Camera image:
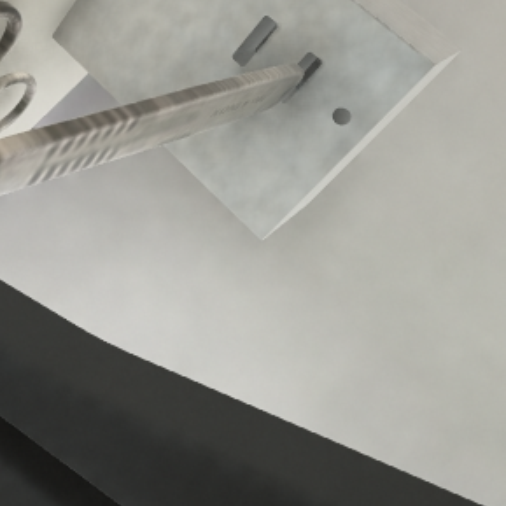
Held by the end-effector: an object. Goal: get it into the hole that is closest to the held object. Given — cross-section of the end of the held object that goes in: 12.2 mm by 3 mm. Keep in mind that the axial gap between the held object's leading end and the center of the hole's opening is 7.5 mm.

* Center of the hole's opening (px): [297, 78]
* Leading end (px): [290, 83]
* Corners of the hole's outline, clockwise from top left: [309, 50], [323, 62], [284, 104], [271, 93]
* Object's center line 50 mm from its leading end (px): [175, 116]
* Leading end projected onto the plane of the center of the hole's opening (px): [300, 79]
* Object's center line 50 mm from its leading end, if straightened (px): [201, 117]

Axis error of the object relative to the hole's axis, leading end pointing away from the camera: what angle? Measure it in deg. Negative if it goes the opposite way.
-5

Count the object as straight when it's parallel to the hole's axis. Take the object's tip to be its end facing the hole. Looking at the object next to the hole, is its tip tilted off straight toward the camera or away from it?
Its tip is tilted off toward the camera.

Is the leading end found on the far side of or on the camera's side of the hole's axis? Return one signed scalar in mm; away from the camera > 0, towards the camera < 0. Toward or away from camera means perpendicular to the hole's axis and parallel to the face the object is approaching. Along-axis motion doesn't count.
-1

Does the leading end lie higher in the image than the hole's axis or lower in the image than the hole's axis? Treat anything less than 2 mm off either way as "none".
none

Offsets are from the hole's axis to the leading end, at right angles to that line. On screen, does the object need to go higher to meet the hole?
Yes
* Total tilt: 6°
